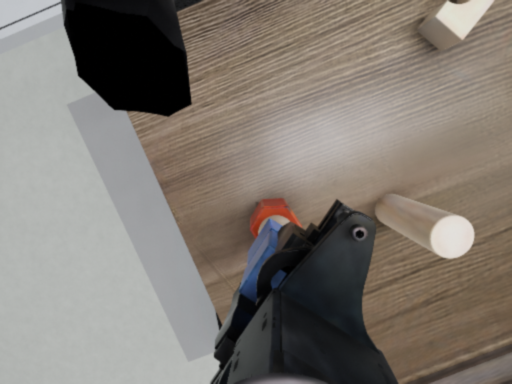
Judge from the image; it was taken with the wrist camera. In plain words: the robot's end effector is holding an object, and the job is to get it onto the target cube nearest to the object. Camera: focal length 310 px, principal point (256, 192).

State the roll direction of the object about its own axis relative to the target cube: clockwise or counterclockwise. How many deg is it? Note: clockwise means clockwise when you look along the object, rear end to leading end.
0.2 degrees clockwise
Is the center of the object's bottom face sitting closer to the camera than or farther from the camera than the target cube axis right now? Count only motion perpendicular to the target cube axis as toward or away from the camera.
closer
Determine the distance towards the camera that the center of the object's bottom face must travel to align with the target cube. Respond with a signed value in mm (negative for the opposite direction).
-2
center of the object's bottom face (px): (278, 263)
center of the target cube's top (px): (278, 258)
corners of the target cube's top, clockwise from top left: (271, 227), (310, 250), (284, 289), (246, 267)
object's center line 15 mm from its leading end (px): (278, 273)
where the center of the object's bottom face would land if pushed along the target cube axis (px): (276, 256)
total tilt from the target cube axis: 4.6 degrees
